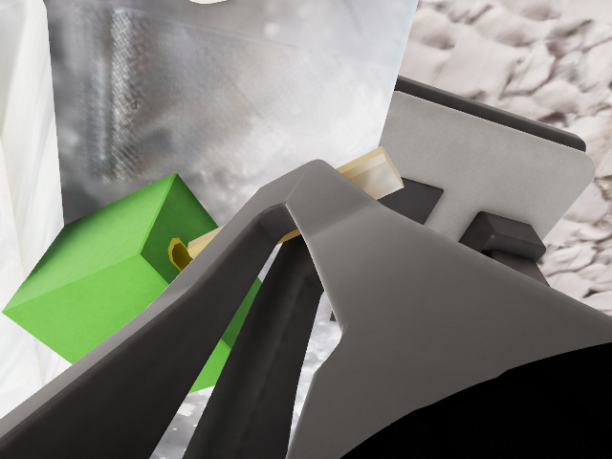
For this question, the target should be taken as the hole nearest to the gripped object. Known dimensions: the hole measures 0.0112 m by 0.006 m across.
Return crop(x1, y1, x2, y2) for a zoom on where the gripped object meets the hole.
crop(140, 220, 240, 320)
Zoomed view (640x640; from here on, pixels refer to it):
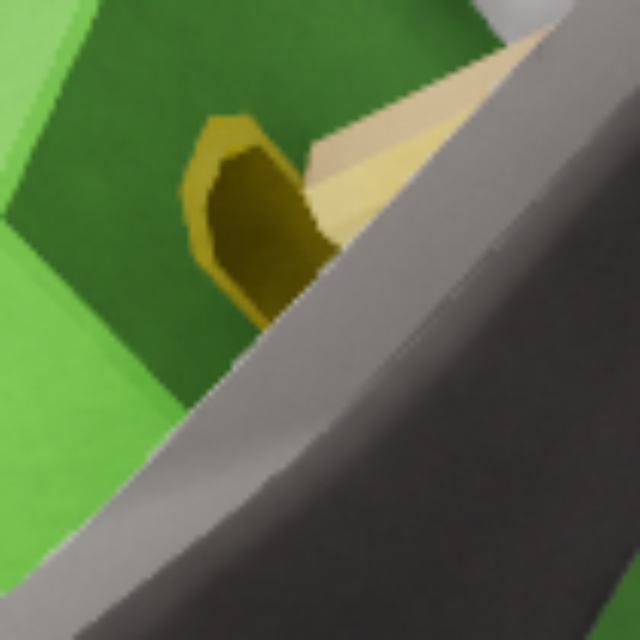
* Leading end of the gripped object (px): (403, 243)
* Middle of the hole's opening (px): (317, 291)
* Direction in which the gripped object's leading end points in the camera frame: [-0.85, 0.39, 0.36]
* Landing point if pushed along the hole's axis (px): (317, 277)
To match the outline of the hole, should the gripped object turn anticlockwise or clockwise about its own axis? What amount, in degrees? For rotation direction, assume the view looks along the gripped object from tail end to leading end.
Clockwise, 9°
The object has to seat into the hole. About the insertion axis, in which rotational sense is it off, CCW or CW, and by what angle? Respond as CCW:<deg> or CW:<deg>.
CCW:9
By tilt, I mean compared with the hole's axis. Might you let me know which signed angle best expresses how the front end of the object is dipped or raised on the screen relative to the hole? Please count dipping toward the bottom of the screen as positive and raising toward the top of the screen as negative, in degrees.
+3°
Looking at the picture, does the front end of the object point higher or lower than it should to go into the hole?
lower
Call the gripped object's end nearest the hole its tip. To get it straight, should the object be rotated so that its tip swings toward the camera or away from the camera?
Toward the camera
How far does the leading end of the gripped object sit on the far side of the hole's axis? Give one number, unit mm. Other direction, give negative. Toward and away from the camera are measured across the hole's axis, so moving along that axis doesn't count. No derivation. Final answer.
0
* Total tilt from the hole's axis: 6°
